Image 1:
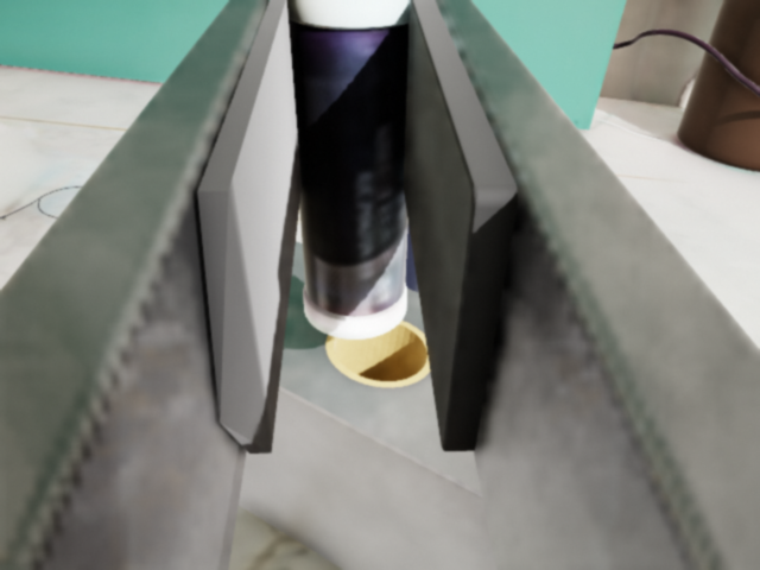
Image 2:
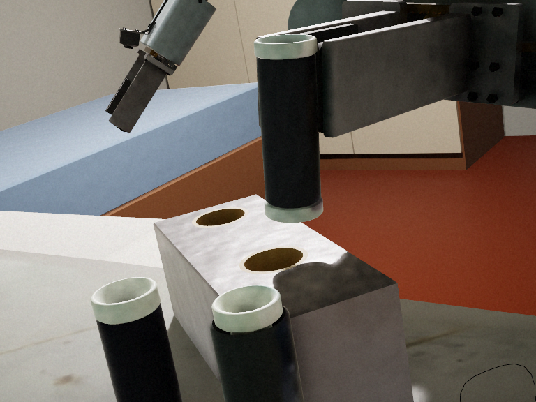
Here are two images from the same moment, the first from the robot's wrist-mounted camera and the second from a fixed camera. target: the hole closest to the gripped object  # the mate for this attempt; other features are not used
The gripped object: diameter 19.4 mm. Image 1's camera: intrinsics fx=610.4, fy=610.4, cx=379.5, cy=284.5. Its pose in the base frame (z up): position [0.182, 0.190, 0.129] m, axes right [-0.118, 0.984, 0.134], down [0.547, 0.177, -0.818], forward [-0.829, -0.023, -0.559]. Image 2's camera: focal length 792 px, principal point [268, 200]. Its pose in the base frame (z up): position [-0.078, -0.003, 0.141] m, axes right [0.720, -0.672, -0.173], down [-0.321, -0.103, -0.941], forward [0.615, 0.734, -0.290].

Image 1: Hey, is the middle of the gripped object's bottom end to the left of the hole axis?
yes

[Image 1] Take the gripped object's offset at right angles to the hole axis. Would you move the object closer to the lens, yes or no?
No

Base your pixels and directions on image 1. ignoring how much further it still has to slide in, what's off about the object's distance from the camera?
it's too close

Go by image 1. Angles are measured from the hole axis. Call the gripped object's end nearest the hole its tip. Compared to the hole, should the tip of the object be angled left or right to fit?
Left.

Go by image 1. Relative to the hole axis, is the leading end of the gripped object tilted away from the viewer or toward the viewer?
away

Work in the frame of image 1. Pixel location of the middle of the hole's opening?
[380, 348]

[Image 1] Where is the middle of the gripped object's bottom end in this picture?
[355, 307]

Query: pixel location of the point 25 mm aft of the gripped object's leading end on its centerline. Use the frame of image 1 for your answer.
[354, 189]

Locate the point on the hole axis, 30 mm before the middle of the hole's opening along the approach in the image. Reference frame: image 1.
[402, 226]

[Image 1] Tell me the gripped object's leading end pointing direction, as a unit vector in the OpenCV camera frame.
[-0.01, 0.80, 0.59]

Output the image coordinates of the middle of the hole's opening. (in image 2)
[273, 259]

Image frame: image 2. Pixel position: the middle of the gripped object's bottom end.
[294, 212]

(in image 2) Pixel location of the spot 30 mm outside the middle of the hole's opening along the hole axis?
[257, 174]

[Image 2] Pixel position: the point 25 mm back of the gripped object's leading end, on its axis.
[290, 140]

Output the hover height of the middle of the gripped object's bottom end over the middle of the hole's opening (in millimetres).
15.0

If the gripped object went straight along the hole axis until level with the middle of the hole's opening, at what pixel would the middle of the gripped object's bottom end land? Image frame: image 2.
[301, 254]

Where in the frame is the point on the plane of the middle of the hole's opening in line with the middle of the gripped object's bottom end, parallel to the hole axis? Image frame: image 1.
[347, 365]

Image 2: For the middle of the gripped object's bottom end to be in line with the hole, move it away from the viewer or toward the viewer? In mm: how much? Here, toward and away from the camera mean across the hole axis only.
0.2 mm toward
